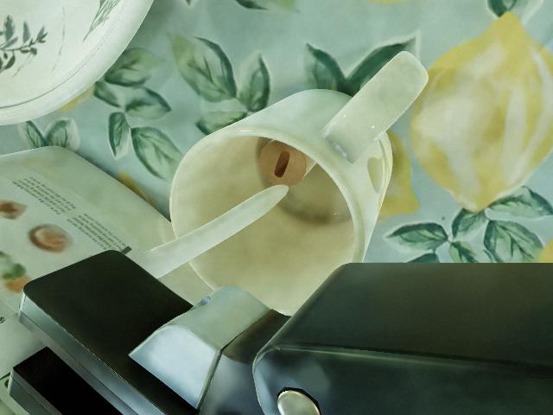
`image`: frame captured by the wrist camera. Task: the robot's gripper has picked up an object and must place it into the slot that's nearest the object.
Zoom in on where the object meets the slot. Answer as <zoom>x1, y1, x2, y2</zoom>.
<zoom>220, 120, 360, 260</zoom>
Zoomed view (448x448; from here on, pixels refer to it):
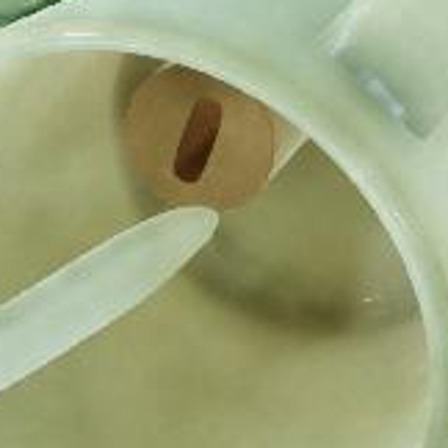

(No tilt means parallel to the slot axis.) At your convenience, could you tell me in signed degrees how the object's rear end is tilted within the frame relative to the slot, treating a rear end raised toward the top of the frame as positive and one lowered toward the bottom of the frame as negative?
+8°

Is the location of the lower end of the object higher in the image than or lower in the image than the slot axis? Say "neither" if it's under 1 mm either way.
lower

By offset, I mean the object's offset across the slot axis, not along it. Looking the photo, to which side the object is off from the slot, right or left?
Right

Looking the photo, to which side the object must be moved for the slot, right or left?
Left

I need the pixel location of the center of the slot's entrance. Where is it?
(197, 141)

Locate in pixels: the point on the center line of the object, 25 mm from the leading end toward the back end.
(138, 263)

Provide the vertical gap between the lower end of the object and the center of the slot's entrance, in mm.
8.7

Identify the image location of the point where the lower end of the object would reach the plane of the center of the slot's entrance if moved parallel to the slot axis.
(231, 199)

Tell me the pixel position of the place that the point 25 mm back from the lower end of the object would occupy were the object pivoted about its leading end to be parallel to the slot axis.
(147, 290)

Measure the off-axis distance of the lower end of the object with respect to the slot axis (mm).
10.0
